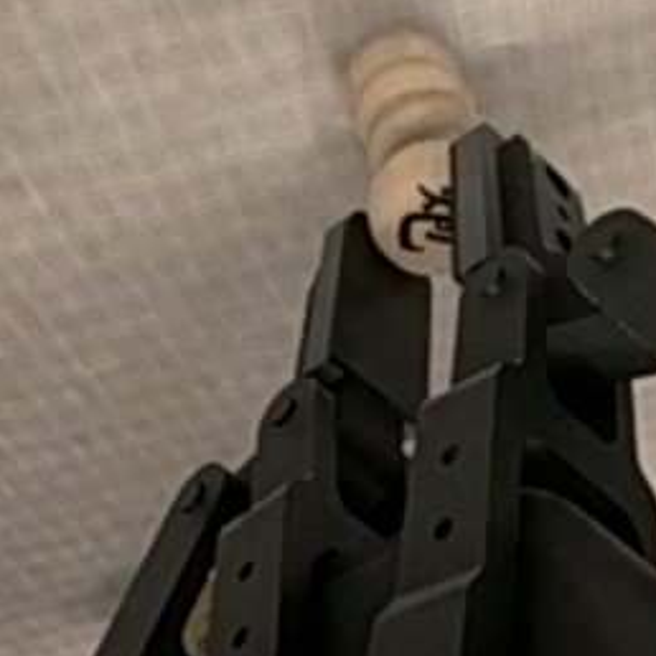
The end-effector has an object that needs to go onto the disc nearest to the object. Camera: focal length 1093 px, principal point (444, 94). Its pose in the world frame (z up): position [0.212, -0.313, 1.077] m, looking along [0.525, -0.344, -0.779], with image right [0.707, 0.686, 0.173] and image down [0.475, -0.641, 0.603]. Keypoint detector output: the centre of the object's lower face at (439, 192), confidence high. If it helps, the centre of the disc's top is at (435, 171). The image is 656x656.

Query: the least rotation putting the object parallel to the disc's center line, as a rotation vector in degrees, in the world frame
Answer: [-3, 17, 0]
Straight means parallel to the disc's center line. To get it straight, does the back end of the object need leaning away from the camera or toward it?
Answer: Away from the camera
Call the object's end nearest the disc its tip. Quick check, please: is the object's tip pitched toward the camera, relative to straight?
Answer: No
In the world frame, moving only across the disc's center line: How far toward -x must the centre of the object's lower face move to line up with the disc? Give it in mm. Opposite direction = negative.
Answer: -5.9
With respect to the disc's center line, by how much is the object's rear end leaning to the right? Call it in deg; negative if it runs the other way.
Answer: -12
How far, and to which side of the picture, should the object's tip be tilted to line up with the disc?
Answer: 12° to the left
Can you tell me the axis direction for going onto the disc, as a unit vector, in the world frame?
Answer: [0.00, 0.00, -1.00]
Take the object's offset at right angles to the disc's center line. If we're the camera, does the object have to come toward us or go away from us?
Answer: away from us
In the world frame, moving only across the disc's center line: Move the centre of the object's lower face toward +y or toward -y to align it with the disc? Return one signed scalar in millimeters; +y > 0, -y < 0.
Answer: -3.9
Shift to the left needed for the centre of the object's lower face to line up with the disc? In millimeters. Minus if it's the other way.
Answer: -0.2
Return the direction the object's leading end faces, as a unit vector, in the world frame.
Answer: [0.29, 0.04, -0.96]
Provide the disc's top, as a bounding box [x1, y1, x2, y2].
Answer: [377, 125, 492, 214]
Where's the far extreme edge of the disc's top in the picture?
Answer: (446, 211)
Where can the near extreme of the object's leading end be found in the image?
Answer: (429, 137)
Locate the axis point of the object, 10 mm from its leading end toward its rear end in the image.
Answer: (435, 223)
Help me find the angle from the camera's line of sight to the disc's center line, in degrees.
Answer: 43°
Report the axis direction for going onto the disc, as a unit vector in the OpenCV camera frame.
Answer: [-0.17, -0.60, 0.78]
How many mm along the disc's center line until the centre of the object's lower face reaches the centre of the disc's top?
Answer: 13.5 mm
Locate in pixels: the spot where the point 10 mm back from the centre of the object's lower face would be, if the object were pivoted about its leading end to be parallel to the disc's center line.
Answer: (449, 230)
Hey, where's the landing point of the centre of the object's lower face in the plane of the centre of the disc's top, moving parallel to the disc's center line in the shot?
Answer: (428, 145)
